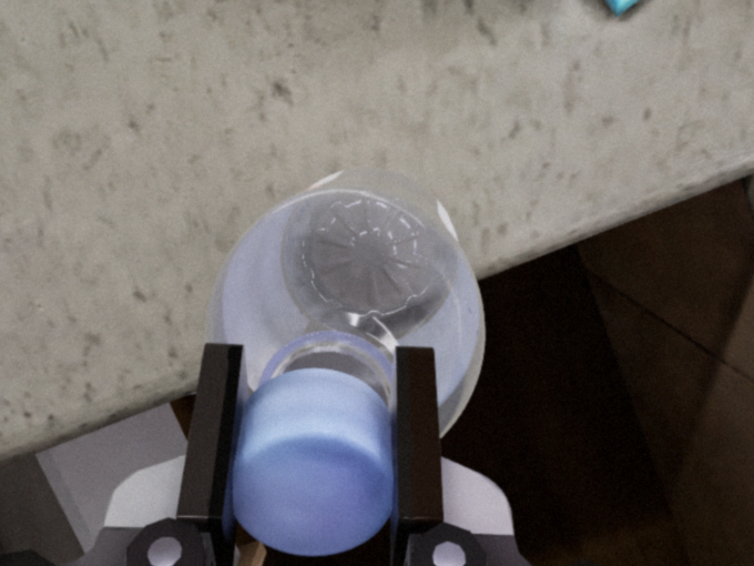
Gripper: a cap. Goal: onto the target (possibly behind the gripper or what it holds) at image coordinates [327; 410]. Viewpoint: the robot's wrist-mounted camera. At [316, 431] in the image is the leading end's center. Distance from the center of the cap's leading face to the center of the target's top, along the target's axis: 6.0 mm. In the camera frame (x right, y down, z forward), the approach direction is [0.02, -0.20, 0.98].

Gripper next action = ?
Swing the cap's rear end 7° left and 17° closer to the camera, pivoting on its leading end. Shift the cap 1.1 mm right and 2.7 mm closer to the camera. Then push it straight on.
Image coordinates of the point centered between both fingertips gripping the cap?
[320, 374]
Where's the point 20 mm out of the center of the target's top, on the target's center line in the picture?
[318, 447]
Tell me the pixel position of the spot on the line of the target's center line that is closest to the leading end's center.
[325, 420]
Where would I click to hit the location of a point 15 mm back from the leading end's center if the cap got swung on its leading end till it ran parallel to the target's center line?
[307, 461]
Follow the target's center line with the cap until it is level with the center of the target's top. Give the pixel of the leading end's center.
[319, 421]
